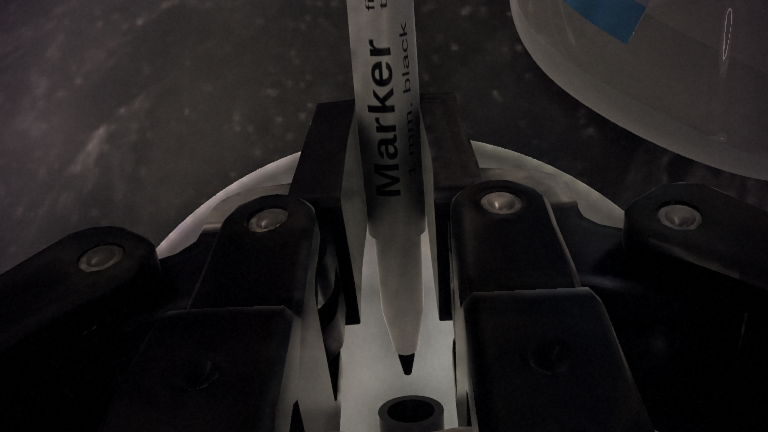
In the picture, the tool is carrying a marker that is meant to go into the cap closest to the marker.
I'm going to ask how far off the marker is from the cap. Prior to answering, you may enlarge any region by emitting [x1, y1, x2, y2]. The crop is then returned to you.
[300, 170, 560, 430]
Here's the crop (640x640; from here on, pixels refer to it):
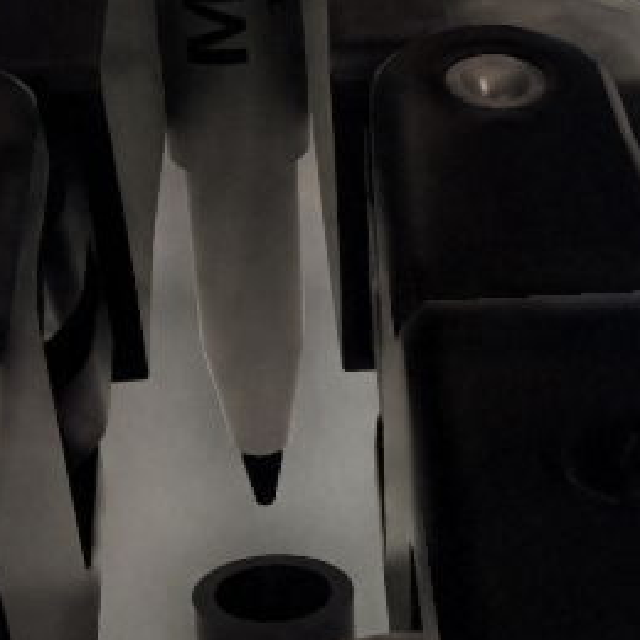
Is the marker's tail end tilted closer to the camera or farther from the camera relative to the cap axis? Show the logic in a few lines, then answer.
If it were straight, the marker would be seen about 65° from end-on
It's seen about 49° from end-on
Its tail end leans 65 - 49 = 16° closer to the camera, so its leading end points farther from the camera
Answer: closer
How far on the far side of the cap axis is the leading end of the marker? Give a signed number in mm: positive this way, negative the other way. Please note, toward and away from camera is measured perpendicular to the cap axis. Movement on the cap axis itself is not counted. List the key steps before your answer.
Leading end at (265, 504), cap at (272, 592)
Gap along the axis ≈ 3.0 mm
Pushed straight in, it lands at (267, 537)
Its miss has a component of 55.5 px farther from the camera
Scale that way ≈ 5.74 px/mm
Offset = 55.5 / 5.74 = 9.7 mm
Answer: 9.7
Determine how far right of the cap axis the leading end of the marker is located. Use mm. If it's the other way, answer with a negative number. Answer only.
-0.1
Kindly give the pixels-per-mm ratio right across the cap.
12.6
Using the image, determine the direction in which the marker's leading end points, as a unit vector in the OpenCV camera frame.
[0.07, 0.88, 0.46]
